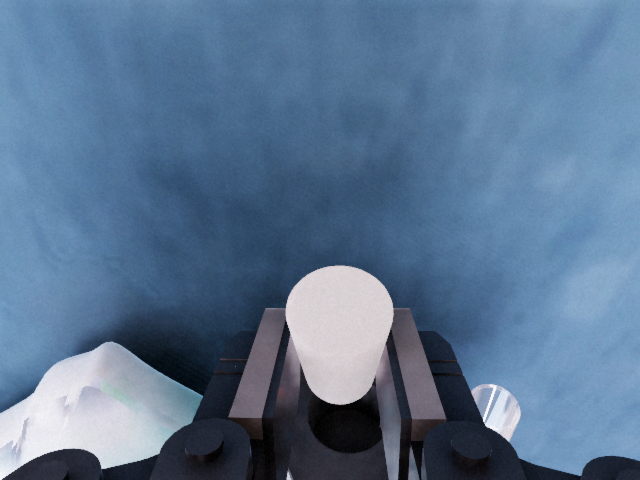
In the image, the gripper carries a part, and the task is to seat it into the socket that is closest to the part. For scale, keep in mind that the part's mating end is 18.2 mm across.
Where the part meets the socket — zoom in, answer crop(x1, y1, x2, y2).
crop(160, 130, 510, 480)
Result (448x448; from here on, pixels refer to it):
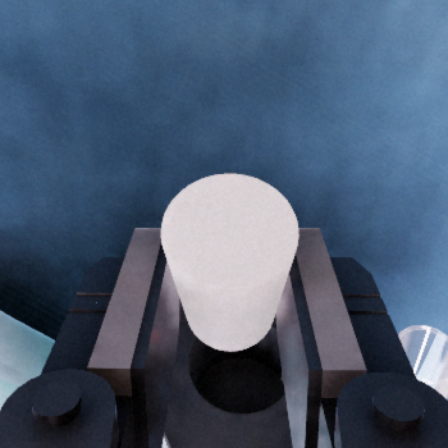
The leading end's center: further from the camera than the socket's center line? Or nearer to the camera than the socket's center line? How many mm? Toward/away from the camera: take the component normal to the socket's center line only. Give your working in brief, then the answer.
Leading end at (230, 308), socket at (241, 362)
Gap along the axis ≈ 20.4 mm
Pushed straight in, it lands at (230, 369)
Its miss has a component of 7.8 px nearer to the camera
Scale that way ≈ 4.6 px/mm
Offset = 7.8 / 4.6 = 1.7 mm
=> 1.7 mm nearer
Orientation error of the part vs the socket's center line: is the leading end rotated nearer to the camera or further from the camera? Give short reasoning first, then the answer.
If it were straight, the part would be seen about 35° from end-on
It's seen about 25° from end-on
Its rear end leans 35 - 25 = 10° nearer to the camera, so its leading end points further from the camera
=> Further
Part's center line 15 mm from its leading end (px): (229, 268)
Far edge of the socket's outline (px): (240, 316)
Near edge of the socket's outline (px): (241, 413)
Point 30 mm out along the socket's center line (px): (241, 267)
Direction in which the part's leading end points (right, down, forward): [0.04, 0.65, 0.76]
